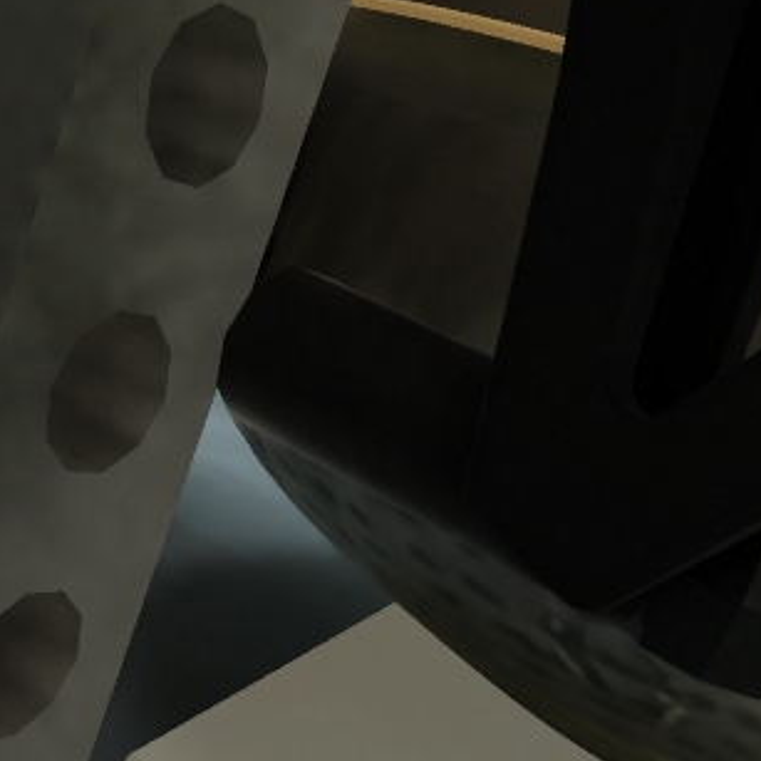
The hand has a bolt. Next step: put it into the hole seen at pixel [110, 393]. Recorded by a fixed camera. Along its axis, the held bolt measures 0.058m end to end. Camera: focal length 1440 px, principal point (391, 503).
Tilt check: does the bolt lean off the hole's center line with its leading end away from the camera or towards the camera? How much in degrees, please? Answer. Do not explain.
away, 1°
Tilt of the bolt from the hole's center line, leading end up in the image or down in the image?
up
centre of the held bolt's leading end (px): (273, 344)
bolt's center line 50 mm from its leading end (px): (748, 585)
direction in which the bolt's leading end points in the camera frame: [-0.79, -0.43, 0.44]
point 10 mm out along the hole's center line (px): (186, 430)
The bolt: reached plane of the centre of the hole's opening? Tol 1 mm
no
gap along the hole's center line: 16 mm
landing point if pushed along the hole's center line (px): (151, 289)
